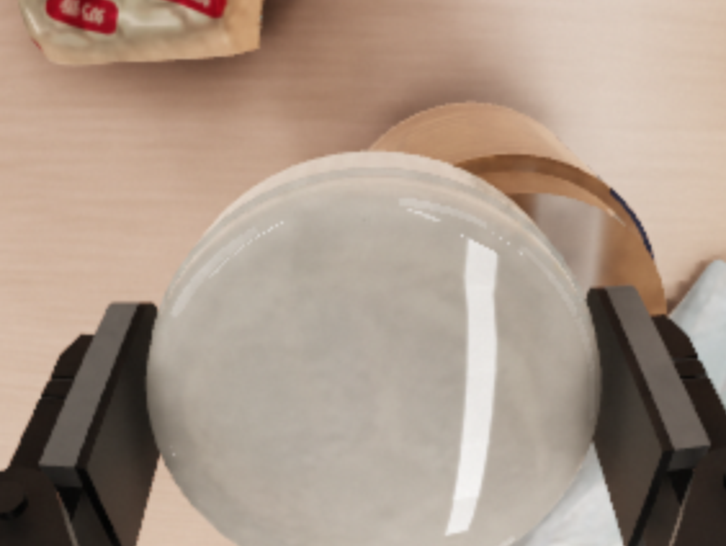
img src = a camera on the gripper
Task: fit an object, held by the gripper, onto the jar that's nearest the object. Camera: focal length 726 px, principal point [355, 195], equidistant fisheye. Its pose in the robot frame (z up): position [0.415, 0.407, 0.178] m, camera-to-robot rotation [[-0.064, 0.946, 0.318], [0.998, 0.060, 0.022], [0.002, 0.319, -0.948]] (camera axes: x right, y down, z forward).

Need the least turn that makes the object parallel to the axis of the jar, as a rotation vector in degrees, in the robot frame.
[-2, 6, 0]
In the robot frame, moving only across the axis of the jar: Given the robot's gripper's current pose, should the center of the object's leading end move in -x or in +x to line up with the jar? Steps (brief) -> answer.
Move right ≈ 25.0 mm, along [-0.31, 0.95, 0.00]
Move away from the camera ≈ 11.5 mm, along [0.95, 0.31, 0.00]
x: 25.0 × -0.31 + 11.5 × 0.95 = 3.2 mm
=> +x
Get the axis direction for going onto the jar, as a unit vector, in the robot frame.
[0.00, 0.00, -1.00]
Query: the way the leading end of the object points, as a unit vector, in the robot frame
[0.10, 0.03, -0.99]
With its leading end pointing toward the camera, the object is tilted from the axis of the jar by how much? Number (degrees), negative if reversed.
-6
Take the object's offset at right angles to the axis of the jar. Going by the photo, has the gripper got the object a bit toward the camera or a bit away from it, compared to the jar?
A bit toward the camera, 11.5 mm.
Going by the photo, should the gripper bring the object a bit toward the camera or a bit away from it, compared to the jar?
A bit away from the camera, 11.5 mm.
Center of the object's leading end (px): [373, 353]
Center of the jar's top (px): [515, 348]
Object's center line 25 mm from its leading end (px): [373, 428]
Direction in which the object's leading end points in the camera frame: [0.02, -0.22, 0.98]
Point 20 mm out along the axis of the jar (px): [538, 409]
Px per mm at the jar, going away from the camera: 4.4
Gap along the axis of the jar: 9.3 mm
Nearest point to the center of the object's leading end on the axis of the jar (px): [525, 374]
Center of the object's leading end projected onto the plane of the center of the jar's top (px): [372, 327]
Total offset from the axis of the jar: 27.5 mm
